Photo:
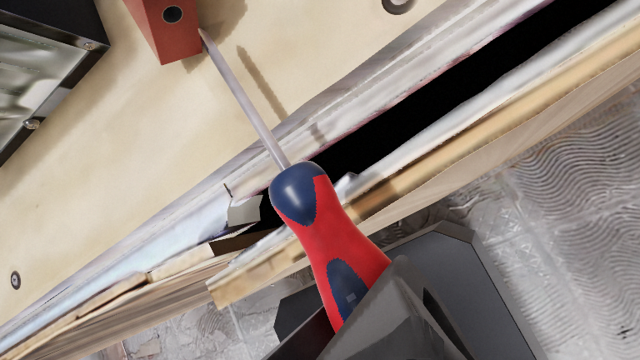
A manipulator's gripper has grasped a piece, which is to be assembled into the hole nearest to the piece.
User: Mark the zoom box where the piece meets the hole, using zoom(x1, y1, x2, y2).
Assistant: zoom(160, 0, 260, 100)
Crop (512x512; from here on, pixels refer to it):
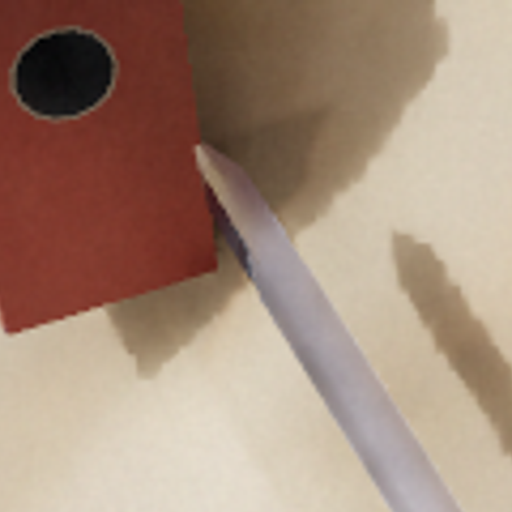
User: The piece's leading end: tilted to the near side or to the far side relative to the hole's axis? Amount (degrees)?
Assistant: 0°
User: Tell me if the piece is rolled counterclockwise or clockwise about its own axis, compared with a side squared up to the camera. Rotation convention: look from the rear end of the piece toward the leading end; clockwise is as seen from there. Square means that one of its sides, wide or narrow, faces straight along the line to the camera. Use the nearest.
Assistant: clockwise
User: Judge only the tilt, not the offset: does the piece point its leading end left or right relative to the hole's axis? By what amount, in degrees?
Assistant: right, 1°
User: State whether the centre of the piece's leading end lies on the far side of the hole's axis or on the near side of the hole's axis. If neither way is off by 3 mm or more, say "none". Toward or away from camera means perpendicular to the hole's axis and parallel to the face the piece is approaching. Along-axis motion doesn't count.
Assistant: far side
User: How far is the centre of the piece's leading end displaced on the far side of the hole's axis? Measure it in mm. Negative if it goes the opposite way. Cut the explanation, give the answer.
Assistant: +3.7
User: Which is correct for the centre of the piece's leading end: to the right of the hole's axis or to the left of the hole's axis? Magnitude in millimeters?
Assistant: right, 5.8 mm
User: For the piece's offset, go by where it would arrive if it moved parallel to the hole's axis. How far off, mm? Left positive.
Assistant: -5.8 mm
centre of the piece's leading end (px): (199, 147)
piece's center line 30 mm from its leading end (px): (375, 428)
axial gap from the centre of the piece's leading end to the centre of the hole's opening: 8.9 mm
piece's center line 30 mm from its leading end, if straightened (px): (381, 425)
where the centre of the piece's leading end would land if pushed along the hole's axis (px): (149, 70)
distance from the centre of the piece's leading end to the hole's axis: 6.9 mm
